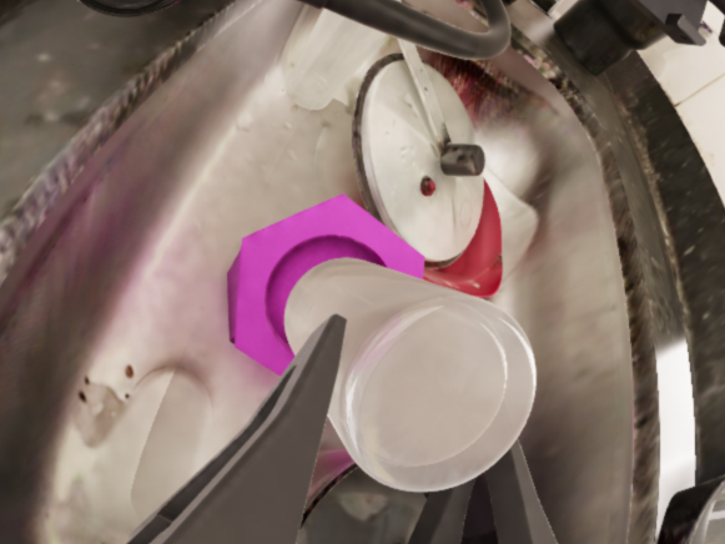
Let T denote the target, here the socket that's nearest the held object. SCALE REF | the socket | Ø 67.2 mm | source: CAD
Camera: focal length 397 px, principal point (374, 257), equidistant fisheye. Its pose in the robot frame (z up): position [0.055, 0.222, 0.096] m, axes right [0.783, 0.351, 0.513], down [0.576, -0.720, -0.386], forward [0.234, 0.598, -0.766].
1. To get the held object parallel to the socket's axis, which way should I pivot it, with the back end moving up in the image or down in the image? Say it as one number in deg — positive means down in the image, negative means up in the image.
0
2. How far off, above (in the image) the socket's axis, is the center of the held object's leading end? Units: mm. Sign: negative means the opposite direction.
-9
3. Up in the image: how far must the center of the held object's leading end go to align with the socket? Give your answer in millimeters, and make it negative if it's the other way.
9
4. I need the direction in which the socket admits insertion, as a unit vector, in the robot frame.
[0.00, 0.53, -0.85]
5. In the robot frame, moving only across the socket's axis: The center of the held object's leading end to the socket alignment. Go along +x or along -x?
-x
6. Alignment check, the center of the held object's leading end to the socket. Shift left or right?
Left
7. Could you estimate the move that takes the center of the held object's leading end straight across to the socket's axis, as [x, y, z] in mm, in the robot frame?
[-10.6, 2.6, 1.6]
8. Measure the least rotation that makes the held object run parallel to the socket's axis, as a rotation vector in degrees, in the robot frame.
[1, 0, 0]
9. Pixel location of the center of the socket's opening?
(331, 301)
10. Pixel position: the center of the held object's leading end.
(345, 319)
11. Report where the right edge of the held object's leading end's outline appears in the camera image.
(404, 315)
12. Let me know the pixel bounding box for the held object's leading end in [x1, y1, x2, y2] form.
[284, 257, 404, 376]
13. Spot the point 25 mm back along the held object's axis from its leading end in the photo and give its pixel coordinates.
(356, 330)
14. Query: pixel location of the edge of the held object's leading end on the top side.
(345, 257)
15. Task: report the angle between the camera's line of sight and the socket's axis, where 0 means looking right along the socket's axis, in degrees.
13
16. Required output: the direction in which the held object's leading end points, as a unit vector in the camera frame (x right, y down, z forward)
[-0.25, -0.05, 0.97]
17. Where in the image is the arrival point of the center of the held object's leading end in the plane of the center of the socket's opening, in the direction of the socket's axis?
(345, 318)
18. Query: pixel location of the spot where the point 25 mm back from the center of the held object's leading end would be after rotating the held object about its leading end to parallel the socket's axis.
(355, 330)
